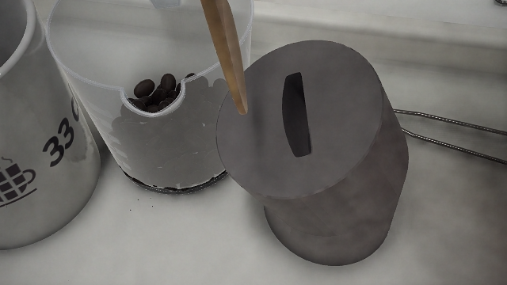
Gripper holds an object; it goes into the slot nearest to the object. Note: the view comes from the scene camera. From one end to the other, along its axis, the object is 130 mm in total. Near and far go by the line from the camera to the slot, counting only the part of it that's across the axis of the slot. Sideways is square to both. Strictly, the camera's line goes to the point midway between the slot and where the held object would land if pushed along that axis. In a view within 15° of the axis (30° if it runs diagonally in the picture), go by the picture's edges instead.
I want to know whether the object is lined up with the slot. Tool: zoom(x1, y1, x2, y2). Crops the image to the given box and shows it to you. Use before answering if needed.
zoom(70, 0, 340, 270)
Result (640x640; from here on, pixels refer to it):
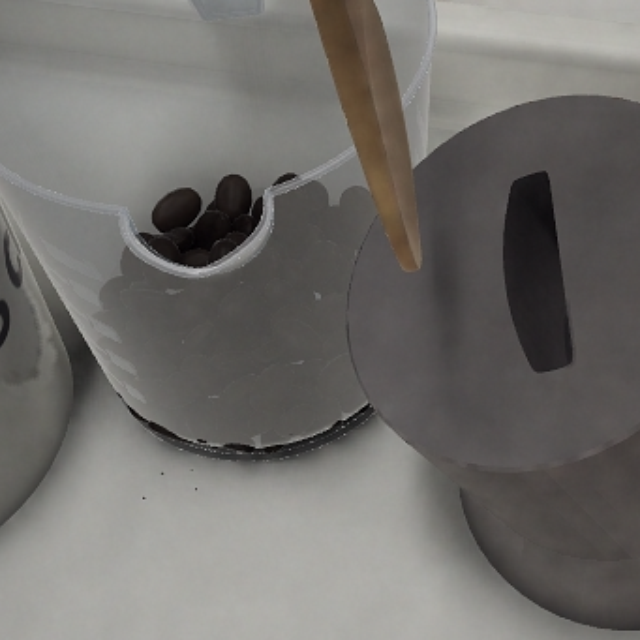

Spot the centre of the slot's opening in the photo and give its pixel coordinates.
(532, 270)

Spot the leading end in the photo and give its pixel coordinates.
(408, 212)

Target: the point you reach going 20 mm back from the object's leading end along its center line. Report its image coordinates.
(382, 135)

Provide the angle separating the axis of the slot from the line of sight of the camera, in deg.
35

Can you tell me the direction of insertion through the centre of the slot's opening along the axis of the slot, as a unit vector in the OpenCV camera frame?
[0.41, 0.42, 0.81]

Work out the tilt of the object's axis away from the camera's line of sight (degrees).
30

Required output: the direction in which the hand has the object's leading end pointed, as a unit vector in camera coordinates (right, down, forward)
[0.15, 0.38, 0.91]

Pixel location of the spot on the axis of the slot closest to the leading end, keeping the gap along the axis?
(461, 177)

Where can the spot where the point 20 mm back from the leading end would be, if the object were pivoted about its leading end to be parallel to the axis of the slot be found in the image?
(340, 132)

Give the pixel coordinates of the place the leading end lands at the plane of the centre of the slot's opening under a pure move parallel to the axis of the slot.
(485, 301)

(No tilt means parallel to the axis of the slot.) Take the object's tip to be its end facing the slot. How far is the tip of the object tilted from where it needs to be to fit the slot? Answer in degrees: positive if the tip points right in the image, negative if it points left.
-11°

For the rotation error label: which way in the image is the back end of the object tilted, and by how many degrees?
Right, 11°

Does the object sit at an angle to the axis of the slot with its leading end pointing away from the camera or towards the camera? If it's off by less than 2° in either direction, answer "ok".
Away

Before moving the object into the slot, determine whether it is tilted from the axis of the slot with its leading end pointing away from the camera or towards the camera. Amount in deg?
12° away

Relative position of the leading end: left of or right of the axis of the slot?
Left

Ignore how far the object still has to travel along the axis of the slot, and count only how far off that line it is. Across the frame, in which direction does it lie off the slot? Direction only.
left
